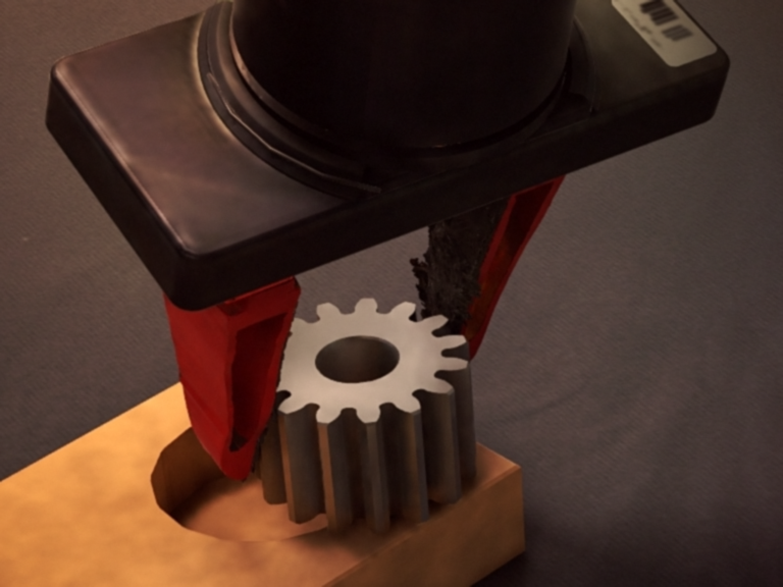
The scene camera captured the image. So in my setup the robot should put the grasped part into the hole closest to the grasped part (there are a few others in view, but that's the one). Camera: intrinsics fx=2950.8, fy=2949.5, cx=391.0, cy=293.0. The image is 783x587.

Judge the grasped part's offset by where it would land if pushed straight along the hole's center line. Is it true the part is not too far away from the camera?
Yes

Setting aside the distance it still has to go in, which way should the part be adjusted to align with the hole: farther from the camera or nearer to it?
Farther

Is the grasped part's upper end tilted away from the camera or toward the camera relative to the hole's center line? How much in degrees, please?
0°

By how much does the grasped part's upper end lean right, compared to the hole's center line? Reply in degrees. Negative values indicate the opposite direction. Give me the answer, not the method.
0

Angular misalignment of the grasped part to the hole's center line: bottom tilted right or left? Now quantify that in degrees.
0°
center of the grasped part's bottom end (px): (367, 468)
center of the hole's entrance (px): (265, 471)
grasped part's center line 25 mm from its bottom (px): (357, 360)
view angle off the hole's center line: 54°
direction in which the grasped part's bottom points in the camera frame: [0.07, 0.84, 0.54]

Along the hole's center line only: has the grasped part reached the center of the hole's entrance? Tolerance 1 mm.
yes
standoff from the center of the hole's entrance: 0.6 mm
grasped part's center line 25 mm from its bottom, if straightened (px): (358, 360)
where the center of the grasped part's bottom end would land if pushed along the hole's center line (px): (367, 471)
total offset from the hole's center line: 19.8 mm
